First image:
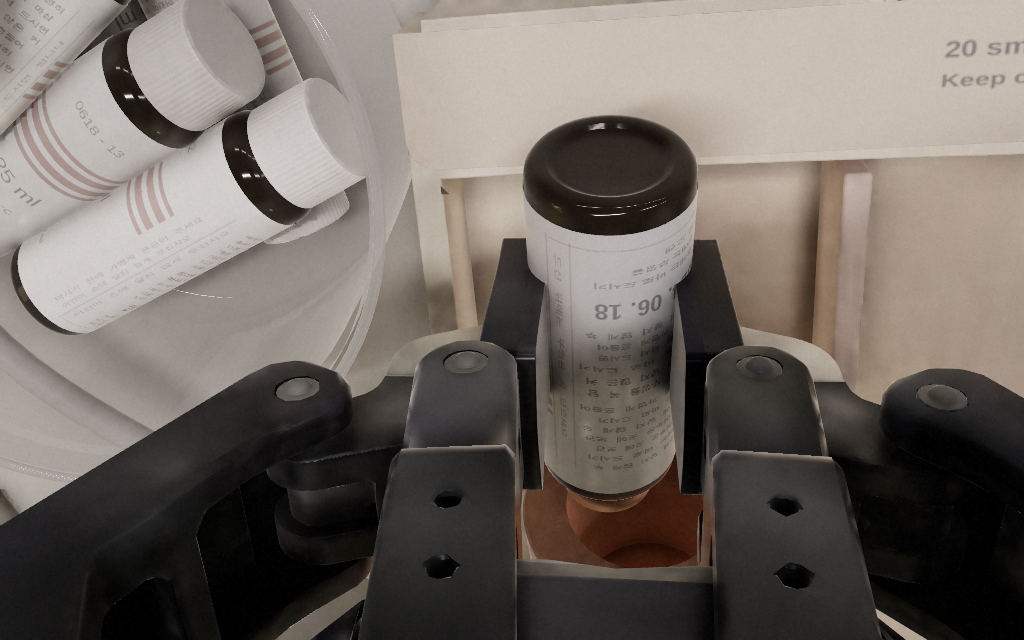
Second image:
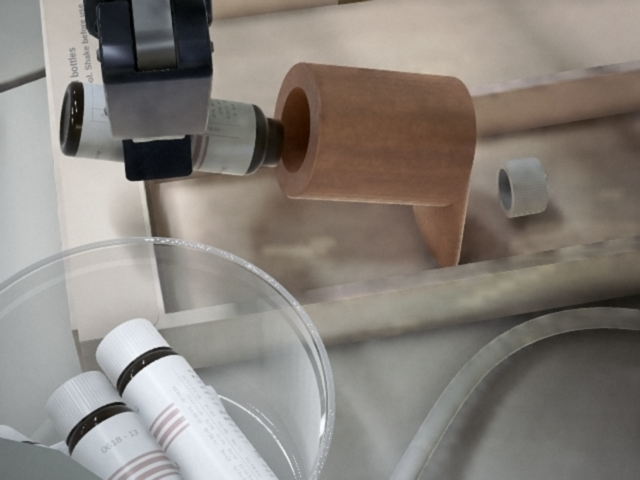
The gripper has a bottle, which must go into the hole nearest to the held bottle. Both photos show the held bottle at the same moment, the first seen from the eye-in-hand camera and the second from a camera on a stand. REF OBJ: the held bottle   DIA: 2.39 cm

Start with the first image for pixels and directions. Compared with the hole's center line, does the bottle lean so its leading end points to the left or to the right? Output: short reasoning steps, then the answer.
Leading end at x=607, y=475
50 mm back along its center line: x=609, y=269
If it were straight, that would be at x=589, y=268
The difference has a component of 19.6 px to the right
At about 6.78 px/mm, that's 19.6 / 6.78 = 2.9 mm
Its tail end leans asin(2.9 / 50) = 3° that way, so its leading end points to the left
=> Left
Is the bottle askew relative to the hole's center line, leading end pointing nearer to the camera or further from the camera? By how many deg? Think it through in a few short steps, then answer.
Leading end at x=607, y=475
50 mm back along its center line: x=609, y=269
If it were straight, that would be at x=589, y=268
The difference has a component of 1.8 px nearer to the camera
At about 4.42 px/mm, that's 1.8 / 4.42 = 0.4 mm
Its tail end leans asin(0.4 / 50) = 0° that way
=> 0°
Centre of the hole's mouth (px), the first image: x=644, y=501
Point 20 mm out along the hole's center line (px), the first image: x=641, y=432
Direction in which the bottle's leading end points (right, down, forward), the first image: [0.06, 0.72, 0.69]
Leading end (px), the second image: x=276, y=143
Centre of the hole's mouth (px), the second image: x=294, y=130
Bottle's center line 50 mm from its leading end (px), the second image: x=127, y=125
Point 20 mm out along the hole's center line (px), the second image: x=238, y=126
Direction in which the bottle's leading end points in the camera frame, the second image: [0.94, 0.09, 0.34]
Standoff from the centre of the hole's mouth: 7.8 mm
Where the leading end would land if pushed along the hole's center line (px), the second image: x=298, y=144
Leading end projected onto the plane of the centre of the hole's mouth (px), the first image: x=609, y=501
